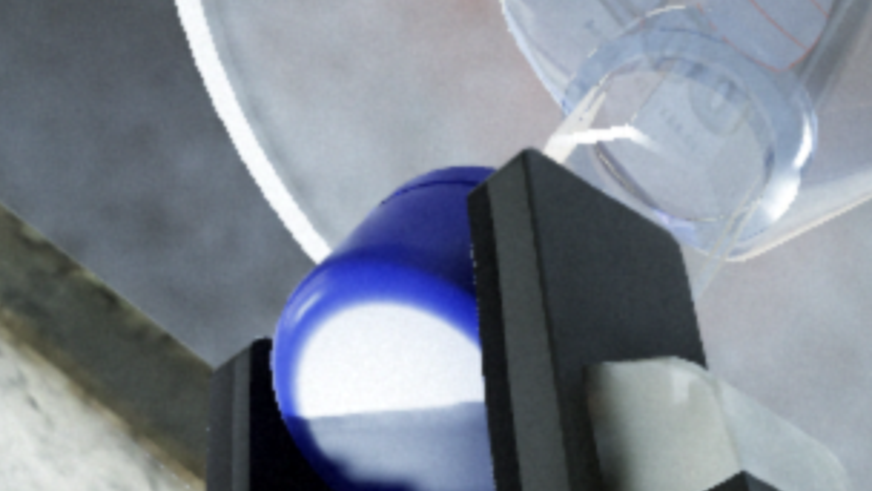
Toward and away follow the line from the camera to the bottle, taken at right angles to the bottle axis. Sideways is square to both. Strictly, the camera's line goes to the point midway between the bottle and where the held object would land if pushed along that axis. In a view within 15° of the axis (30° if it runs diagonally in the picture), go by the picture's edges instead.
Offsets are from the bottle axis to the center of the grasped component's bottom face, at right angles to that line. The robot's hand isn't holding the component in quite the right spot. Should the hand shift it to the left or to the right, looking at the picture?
It should shift it to the right.
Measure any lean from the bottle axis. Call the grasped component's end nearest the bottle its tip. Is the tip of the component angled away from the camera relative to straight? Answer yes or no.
yes
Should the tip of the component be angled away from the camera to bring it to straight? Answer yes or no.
no
